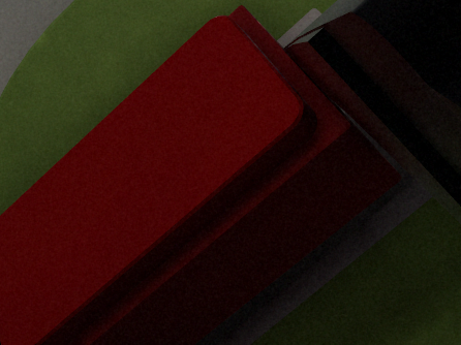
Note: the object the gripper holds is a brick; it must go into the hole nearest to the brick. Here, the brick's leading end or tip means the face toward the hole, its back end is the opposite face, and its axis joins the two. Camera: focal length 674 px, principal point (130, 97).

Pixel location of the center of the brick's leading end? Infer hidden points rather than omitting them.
(201, 232)

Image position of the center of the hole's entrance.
(221, 221)

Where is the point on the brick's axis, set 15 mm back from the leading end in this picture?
(151, 203)

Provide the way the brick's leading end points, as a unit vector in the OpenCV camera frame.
[0.61, 0.44, 0.66]

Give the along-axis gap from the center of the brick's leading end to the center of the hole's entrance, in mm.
7.9

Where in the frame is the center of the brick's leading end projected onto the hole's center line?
(206, 215)

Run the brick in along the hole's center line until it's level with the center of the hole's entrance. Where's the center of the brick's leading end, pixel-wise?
(217, 236)

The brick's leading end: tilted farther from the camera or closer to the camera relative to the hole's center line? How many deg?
15 degrees closer

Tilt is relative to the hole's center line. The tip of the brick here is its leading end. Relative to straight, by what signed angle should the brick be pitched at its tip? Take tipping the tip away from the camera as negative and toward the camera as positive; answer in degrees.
-15°

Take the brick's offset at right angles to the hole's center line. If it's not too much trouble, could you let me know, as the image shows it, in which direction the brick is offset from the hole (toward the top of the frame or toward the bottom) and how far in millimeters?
Toward the bottom of the frame, 3.0 mm

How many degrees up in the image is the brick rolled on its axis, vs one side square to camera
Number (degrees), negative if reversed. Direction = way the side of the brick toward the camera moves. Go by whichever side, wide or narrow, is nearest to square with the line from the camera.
-26

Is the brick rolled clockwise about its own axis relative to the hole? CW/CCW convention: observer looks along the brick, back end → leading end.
Yes

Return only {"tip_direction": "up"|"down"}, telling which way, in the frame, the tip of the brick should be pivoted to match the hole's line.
{"tip_direction": "up"}
